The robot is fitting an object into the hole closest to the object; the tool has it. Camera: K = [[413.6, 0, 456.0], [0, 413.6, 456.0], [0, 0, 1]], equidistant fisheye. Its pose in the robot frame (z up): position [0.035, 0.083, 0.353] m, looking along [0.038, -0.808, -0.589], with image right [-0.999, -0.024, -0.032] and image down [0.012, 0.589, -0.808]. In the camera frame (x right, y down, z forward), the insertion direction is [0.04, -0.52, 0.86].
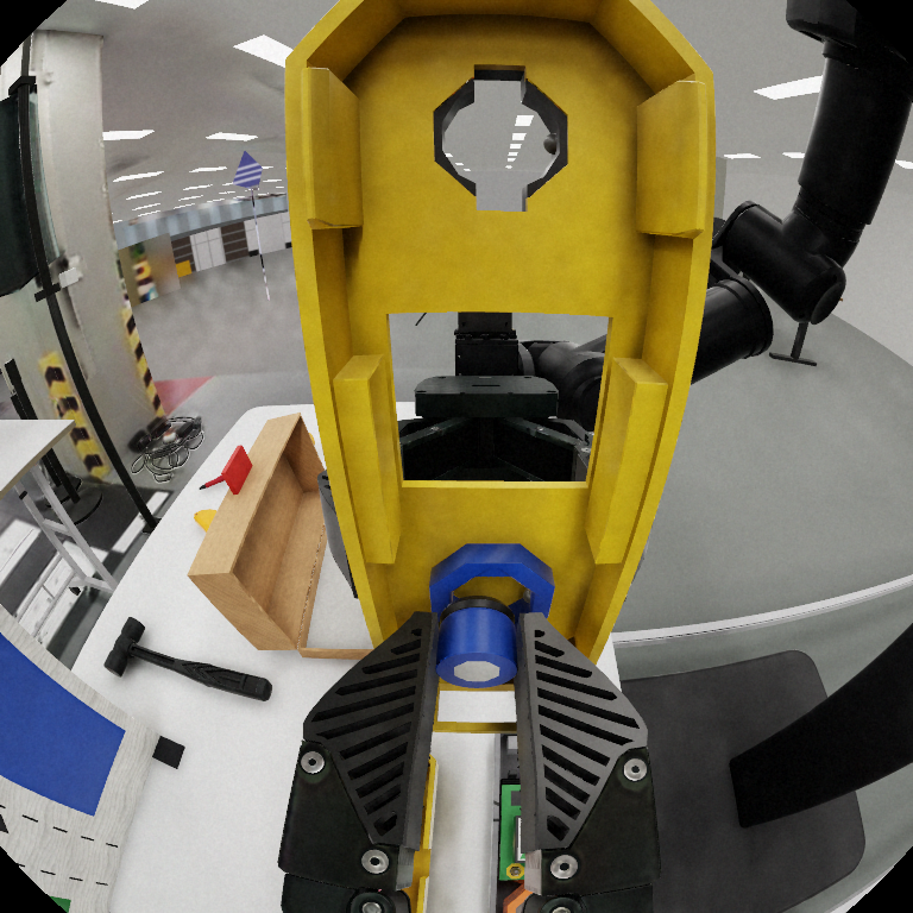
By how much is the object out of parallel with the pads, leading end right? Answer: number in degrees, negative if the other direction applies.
0
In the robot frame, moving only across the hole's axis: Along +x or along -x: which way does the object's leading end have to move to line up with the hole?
-x
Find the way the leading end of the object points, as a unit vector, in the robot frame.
[-0.02, -1.00, -0.06]
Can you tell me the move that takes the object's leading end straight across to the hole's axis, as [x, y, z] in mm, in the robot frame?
[-4.0, -0.2, 2.3]
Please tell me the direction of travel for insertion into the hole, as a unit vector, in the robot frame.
[-0.01, -1.00, -0.09]
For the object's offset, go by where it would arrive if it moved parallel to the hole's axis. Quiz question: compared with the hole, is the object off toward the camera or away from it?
Away from it
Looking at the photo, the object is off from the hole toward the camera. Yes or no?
No
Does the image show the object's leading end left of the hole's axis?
Yes
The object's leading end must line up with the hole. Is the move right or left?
Right
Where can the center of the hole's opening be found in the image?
(491, 604)
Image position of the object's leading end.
(477, 614)
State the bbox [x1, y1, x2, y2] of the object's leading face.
[442, 593, 512, 633]
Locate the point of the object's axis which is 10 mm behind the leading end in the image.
(477, 642)
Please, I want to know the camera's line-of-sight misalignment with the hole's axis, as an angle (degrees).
52
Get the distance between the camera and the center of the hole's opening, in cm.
12.5 cm
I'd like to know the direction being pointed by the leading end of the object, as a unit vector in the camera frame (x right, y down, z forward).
[0.04, -0.54, 0.84]
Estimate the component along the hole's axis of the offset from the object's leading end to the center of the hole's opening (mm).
2
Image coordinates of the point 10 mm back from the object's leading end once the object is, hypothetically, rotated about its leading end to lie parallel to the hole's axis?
(477, 642)
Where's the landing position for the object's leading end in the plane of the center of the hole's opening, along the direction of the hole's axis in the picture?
(477, 609)
